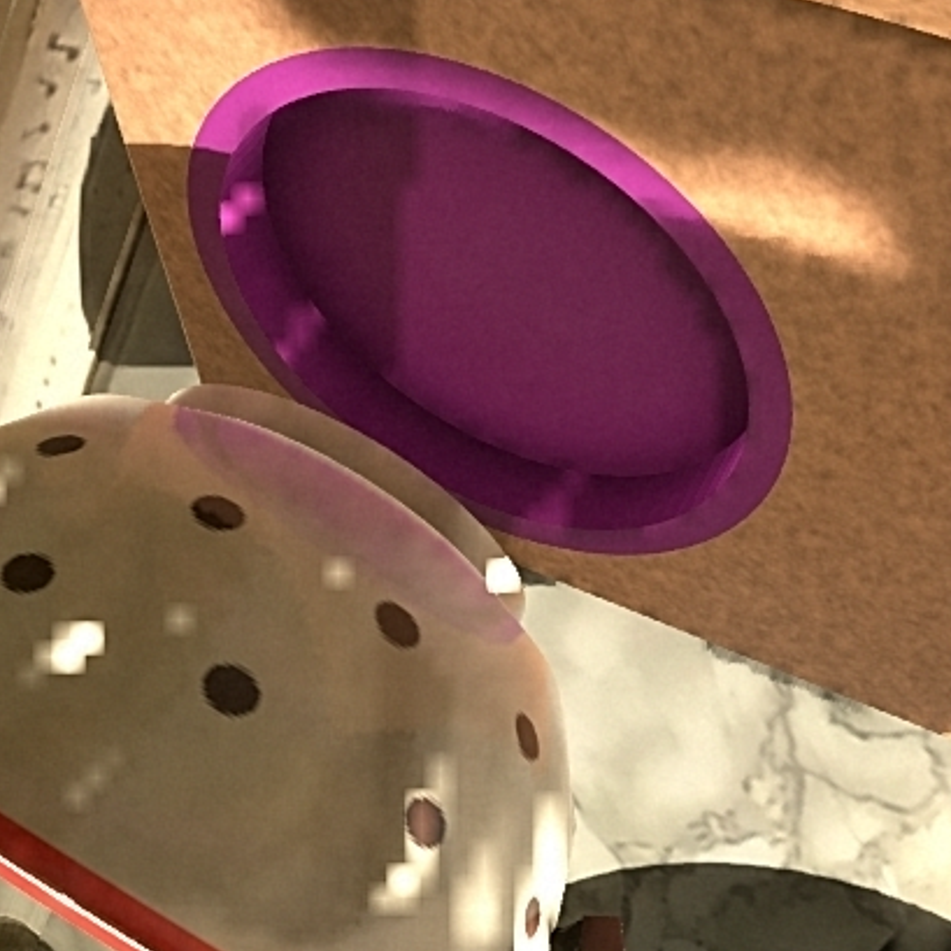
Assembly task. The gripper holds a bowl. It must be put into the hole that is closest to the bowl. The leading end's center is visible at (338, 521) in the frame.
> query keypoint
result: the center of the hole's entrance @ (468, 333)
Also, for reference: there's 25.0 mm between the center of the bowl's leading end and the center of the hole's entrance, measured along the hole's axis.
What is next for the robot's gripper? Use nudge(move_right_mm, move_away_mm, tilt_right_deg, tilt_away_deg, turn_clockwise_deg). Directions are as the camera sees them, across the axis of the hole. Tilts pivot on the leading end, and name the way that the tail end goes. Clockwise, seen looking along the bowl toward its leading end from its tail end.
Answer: nudge(0.3, -15.6, -2, -5, 0)
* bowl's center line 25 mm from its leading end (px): (237, 681)
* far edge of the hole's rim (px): (386, 453)
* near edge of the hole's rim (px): (584, 160)
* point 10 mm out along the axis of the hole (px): (431, 387)
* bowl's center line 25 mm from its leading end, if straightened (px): (233, 674)
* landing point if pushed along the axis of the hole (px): (429, 386)
